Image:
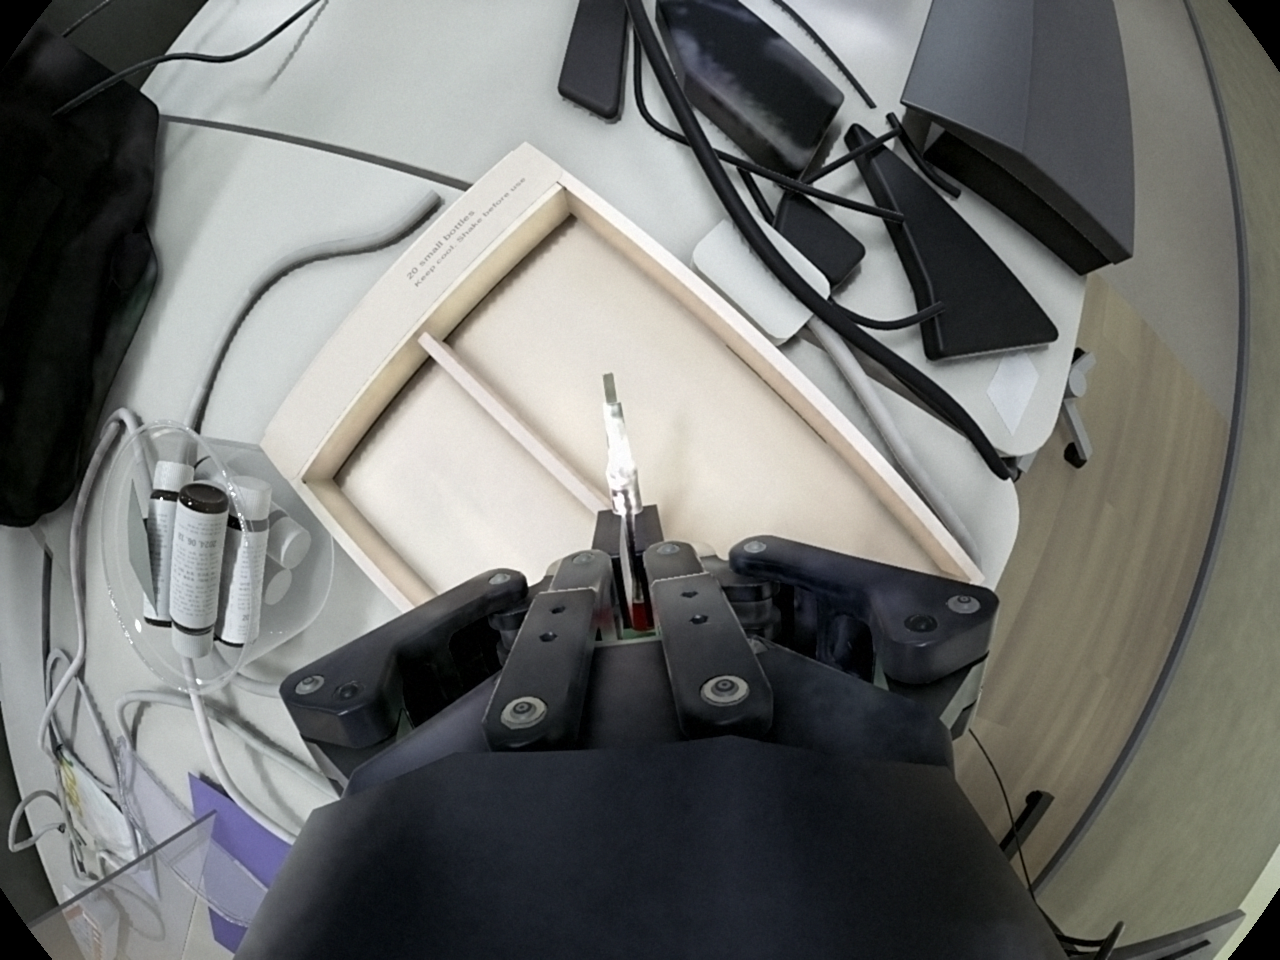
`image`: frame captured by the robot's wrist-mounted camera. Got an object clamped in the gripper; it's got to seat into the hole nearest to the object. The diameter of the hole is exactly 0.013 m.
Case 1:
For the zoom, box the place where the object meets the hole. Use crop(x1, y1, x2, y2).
crop(560, 510, 740, 690)
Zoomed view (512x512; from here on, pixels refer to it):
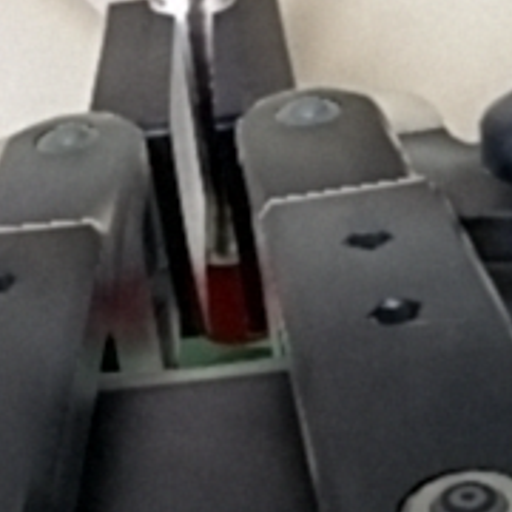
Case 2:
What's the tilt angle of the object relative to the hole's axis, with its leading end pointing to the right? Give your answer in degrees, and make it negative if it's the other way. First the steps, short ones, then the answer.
Leading end at [243, 328]
30 mm back along its center line: [207, 92]
If it were straight, that would be at [208, 92]
The difference has a component of 0.9 px to the left
At about 9.38 px/mm, that's 0.9 / 9.38 = 0.1 mm
Its tail end leans asin(0.1 / 30) = 0° that way
So: 0
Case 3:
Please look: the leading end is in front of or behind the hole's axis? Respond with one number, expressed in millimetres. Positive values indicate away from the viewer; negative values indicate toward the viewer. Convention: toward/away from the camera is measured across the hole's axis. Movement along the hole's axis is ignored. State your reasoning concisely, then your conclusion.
Leading end at [243, 328], hole at [250, 378]
Gap along the axis ≈ 4.8 mm
Pushed straight in, it lands at [248, 362]
Its miss has a component of 15.9 px away from the viewer
Scale that way ≈ 4.77 px/mm
Offset = 15.9 / 4.77 = 3.3 mm
So: 3.3
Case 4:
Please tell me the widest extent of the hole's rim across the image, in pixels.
115 px
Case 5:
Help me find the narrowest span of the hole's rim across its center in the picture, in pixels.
63 px
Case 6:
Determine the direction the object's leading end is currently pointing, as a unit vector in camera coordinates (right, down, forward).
[0.13, 0.95, 0.28]
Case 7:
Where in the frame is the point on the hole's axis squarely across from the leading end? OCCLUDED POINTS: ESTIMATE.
[245, 343]
